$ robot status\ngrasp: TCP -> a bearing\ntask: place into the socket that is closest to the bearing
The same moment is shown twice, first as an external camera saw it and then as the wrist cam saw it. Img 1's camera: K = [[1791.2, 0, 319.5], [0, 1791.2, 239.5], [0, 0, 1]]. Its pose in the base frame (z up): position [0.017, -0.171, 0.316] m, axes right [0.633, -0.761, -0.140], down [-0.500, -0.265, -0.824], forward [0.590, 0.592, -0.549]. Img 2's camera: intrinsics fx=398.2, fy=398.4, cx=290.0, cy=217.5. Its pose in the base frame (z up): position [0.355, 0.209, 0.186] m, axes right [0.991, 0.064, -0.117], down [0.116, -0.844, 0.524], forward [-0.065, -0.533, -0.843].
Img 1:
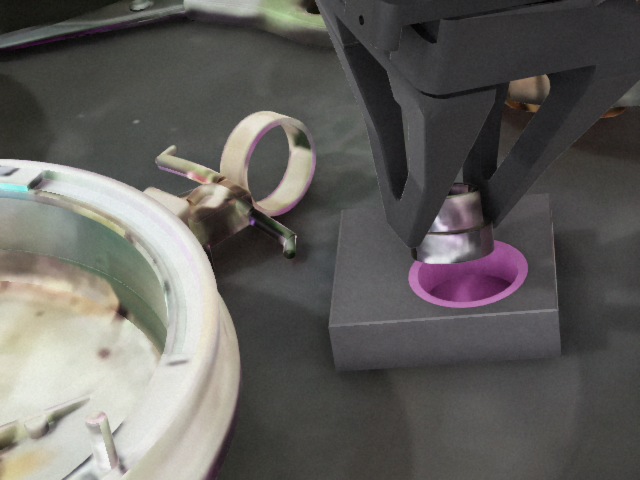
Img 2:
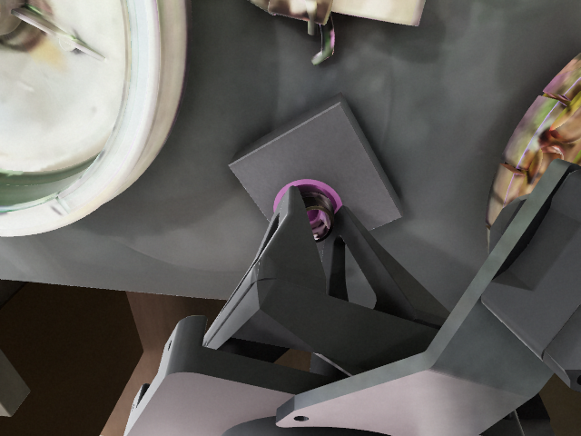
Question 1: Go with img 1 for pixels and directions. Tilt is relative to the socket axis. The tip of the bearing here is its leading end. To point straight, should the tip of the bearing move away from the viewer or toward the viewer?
away

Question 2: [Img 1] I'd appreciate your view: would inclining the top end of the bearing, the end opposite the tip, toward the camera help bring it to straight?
Yes

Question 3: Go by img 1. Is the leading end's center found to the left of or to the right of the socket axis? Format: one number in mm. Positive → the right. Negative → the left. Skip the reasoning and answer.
-3.7

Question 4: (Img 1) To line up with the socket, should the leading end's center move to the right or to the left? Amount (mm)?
3.7 mm right

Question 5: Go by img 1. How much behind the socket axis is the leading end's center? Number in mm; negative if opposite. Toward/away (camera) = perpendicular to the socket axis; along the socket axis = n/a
1.7

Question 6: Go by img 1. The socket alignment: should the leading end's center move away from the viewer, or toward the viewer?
toward
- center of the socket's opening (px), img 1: x=467, y=272
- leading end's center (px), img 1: x=452, y=252
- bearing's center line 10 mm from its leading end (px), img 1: x=449, y=219
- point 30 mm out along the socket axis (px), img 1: x=457, y=186
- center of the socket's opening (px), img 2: x=308, y=210
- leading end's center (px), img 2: x=305, y=209
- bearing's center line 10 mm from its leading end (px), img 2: x=309, y=217
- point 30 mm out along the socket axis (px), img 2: x=302, y=245
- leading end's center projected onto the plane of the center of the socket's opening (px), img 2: x=306, y=203
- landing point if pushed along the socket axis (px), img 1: x=454, y=270

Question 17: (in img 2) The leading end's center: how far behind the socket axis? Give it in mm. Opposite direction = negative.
-3.9
